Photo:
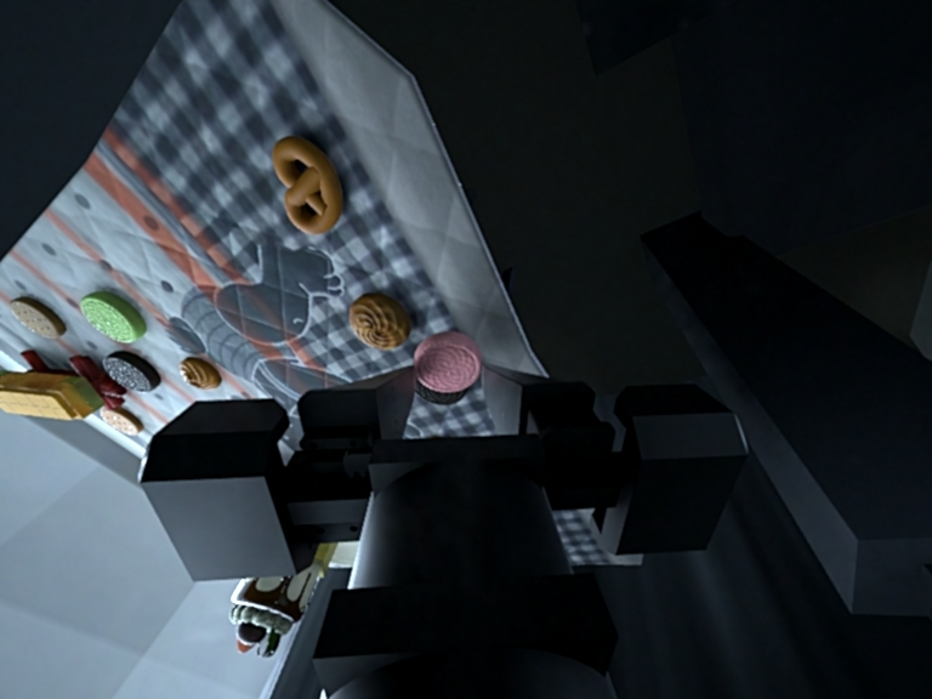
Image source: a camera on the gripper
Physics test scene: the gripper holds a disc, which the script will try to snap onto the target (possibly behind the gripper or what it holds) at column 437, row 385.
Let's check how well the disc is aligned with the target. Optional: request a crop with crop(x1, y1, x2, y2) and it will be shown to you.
crop(340, 220, 560, 440)
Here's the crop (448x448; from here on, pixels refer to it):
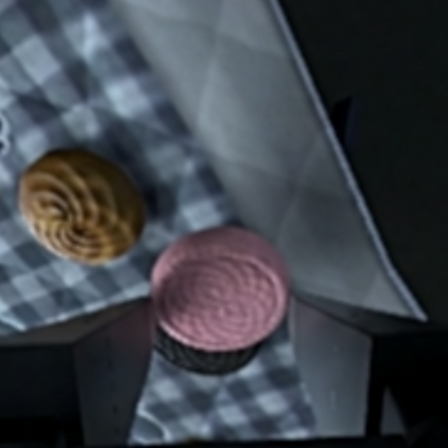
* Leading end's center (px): [221, 280]
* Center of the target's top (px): [198, 335]
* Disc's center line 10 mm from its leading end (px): [221, 302]
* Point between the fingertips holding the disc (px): [229, 304]
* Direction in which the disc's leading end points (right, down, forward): [-0.06, -0.60, 0.80]
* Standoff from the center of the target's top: 7.7 mm
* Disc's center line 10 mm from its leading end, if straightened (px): [212, 301]
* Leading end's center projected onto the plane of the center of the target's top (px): [227, 264]
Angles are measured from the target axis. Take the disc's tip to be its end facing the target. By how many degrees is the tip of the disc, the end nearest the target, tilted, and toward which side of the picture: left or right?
14° to the left
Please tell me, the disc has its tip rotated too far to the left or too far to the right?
Too far to the left.
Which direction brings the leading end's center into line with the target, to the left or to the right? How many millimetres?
Left, 0.4 mm
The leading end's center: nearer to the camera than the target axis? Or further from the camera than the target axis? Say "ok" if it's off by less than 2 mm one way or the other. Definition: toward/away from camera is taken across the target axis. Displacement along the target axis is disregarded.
Nearer
